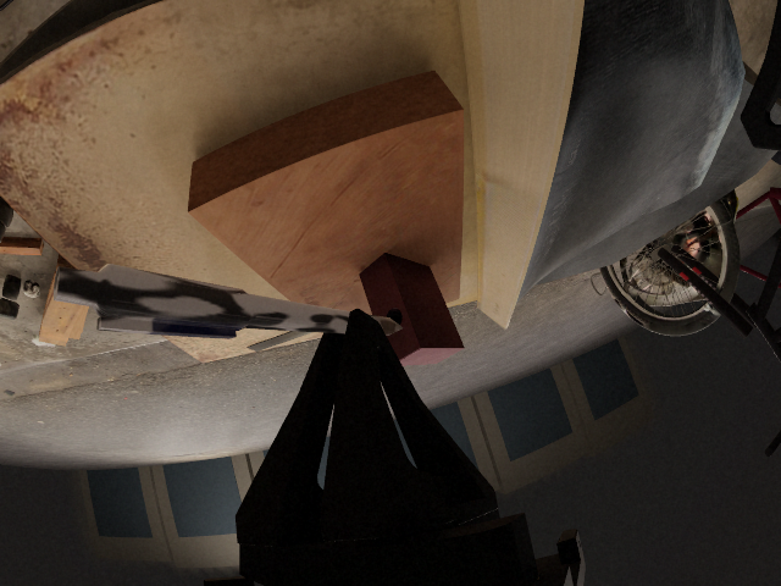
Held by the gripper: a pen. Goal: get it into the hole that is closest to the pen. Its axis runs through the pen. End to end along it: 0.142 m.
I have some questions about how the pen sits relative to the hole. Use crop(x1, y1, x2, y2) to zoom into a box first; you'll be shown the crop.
crop(320, 260, 450, 390)
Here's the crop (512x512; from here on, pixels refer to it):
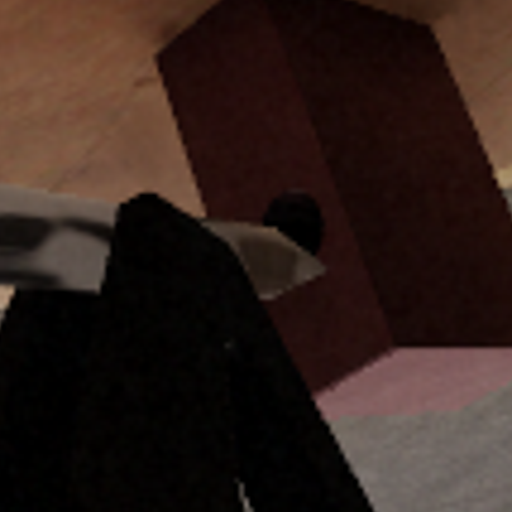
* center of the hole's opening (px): (291, 231)
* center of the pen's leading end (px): (322, 268)
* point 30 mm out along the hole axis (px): (116, 211)
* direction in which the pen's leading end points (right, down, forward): [0.43, 0.13, 0.89]
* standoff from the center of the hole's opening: 2.6 mm
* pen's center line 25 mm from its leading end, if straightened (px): (176, 256)
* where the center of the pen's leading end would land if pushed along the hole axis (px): (336, 269)
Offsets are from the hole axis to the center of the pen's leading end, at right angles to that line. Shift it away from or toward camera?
Away
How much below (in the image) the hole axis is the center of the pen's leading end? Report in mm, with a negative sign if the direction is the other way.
4.2
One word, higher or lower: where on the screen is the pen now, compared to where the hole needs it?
lower
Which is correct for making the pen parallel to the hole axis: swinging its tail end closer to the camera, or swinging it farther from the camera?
farther
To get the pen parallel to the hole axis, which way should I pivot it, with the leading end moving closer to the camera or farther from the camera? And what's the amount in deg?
15 degrees closer
